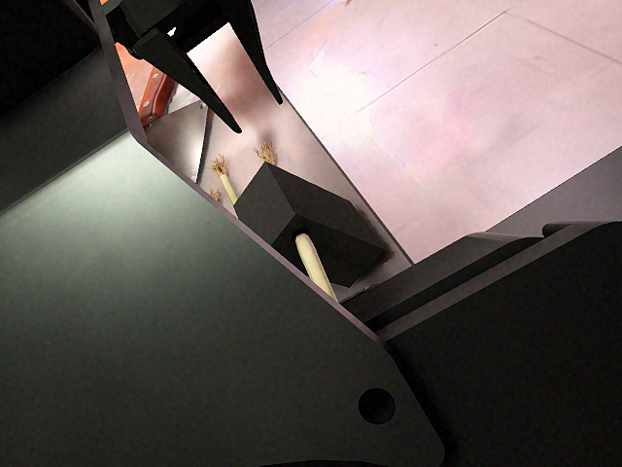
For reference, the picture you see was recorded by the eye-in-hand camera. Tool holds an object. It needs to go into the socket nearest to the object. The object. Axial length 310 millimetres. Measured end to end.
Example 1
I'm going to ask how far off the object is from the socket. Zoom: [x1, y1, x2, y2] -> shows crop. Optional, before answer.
[250, 190, 350, 290]
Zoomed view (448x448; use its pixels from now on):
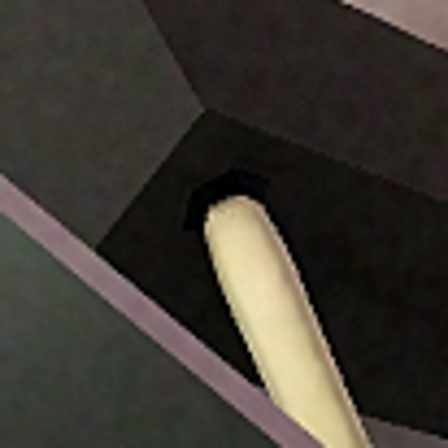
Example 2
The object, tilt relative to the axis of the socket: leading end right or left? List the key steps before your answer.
Leading end at (228, 208)
20 mm back along its center line: (292, 356)
If it were straight, that would be at (306, 350)
The difference has a component of 15.5 px left
At about 11.01 px/mm, that's 15.5 / 11.01 = 1.4 mm
Its rear end leans asin(1.4 / 20) = 4° that way, so its leading end points right
Final answer: right
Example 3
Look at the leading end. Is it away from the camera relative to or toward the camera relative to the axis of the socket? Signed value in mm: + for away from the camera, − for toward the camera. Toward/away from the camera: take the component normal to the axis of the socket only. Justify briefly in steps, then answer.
Leading end at (228, 208), socket at (226, 204)
Gap along the axis ≈ 2.5 mm
Pushed straight in, it lands at (219, 191)
Its miss has a component of 14.0 px toward the camera
Scale that way ≈ 6.89 px/mm
Offset = 14.0 / 6.89 = 2.0 mm
Final answer: -2.0
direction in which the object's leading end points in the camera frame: [-0.31, -0.67, 0.68]
